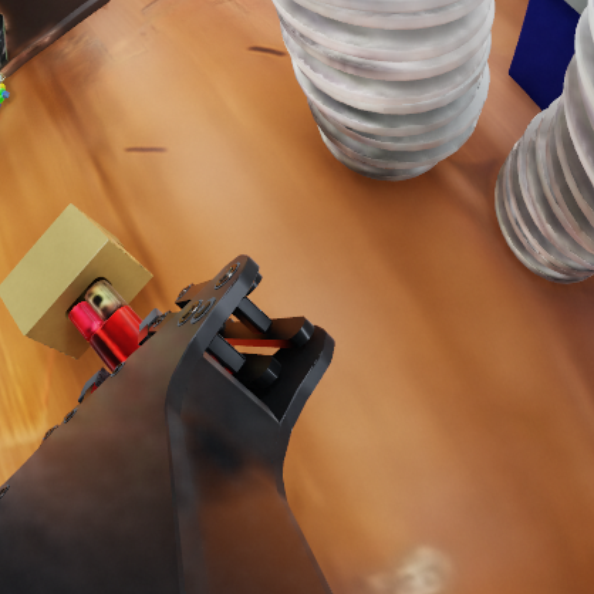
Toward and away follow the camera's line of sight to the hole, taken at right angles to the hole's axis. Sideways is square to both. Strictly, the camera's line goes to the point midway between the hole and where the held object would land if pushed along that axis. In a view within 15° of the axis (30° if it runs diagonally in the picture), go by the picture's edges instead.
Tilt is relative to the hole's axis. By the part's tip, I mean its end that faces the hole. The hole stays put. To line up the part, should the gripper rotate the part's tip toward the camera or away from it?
Rotate the tip 5° away from the camera.
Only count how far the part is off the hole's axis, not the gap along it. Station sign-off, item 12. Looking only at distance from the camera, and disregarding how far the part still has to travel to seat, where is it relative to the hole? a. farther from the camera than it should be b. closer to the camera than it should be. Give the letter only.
b
